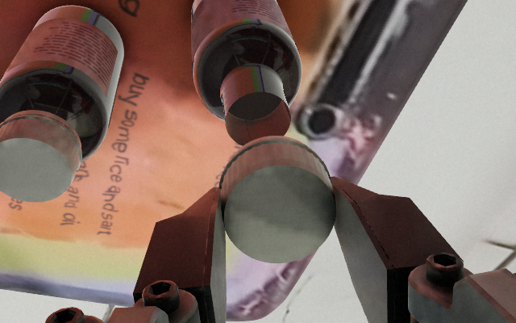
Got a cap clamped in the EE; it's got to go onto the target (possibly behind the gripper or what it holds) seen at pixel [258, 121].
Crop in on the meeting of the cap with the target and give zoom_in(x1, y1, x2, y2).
zoom_in(150, 20, 370, 240)
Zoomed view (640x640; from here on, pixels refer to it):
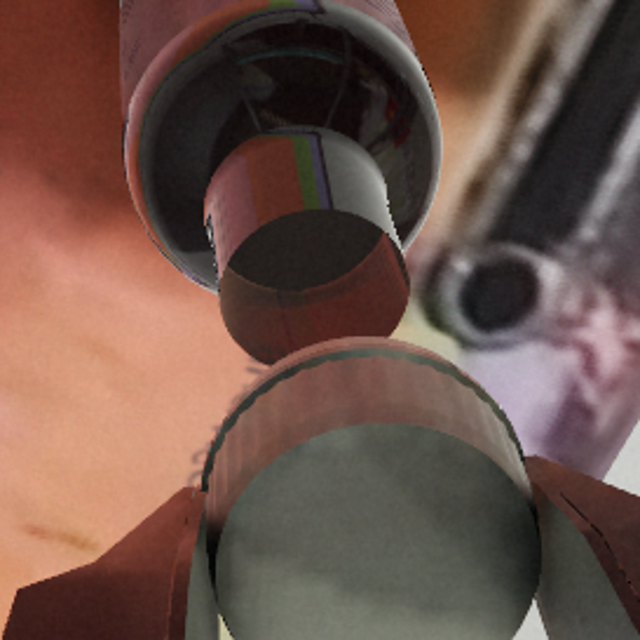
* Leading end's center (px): (359, 474)
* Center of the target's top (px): (315, 294)
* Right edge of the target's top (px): (409, 272)
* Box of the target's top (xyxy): [218, 208, 410, 373]
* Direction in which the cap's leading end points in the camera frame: [-0.06, -0.40, 0.92]
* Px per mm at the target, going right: 8.8

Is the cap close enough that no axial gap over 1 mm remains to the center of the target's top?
No
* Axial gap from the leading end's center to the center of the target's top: 31.9 mm
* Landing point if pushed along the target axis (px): (319, 297)

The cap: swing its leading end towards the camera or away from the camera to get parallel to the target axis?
Towards

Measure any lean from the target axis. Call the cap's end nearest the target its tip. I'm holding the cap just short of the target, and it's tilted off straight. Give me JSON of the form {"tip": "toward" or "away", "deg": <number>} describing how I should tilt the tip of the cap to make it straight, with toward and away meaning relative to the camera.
{"tip": "toward", "deg": 14}

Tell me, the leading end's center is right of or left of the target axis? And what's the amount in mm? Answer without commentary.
0.4 mm right

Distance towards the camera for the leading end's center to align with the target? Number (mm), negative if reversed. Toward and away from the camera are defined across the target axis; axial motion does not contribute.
0.5

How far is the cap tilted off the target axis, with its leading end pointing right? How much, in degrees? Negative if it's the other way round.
1
